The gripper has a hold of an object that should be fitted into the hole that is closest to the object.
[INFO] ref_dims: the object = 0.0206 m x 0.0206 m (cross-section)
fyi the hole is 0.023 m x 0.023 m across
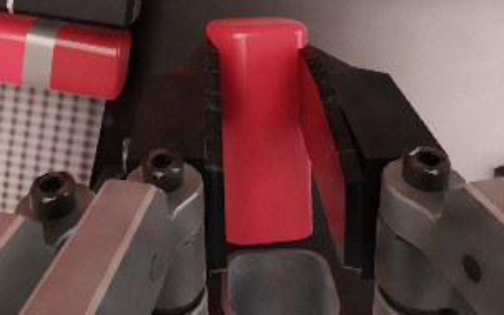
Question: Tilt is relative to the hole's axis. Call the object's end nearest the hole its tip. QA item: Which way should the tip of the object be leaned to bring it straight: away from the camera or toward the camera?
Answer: The tip should be leaned 6° away from the camera.
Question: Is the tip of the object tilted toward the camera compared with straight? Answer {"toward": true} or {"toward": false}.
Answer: {"toward": true}
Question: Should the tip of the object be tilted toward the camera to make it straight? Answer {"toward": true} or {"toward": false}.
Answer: {"toward": false}
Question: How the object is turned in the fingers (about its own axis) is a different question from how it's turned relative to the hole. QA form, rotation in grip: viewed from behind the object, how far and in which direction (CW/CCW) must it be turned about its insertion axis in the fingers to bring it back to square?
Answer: 10° CW
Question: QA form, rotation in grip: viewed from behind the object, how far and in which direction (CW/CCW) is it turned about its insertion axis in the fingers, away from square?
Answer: 10° CCW
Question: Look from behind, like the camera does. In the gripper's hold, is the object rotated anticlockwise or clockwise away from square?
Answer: It's rotated anticlockwise by 10 degrees.
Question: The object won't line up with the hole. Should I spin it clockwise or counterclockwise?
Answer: Spin it 12° clockwise.
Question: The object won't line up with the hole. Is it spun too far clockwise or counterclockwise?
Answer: It's spun 12° too far counterclockwise.
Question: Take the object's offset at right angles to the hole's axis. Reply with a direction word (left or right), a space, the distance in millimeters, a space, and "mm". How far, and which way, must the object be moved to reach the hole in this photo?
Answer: right 3.3 mm
